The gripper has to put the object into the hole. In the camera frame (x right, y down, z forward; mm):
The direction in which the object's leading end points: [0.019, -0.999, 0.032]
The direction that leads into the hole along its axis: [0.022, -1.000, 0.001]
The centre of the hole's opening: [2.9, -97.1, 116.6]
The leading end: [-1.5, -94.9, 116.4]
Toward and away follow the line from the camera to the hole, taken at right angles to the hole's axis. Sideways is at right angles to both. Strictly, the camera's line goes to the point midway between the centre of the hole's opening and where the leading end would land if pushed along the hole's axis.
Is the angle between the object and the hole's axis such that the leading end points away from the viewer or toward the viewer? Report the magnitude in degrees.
2 degrees away
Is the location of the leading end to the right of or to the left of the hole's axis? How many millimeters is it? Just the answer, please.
4.3 mm left
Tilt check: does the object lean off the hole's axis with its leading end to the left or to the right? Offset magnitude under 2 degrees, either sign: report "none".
none
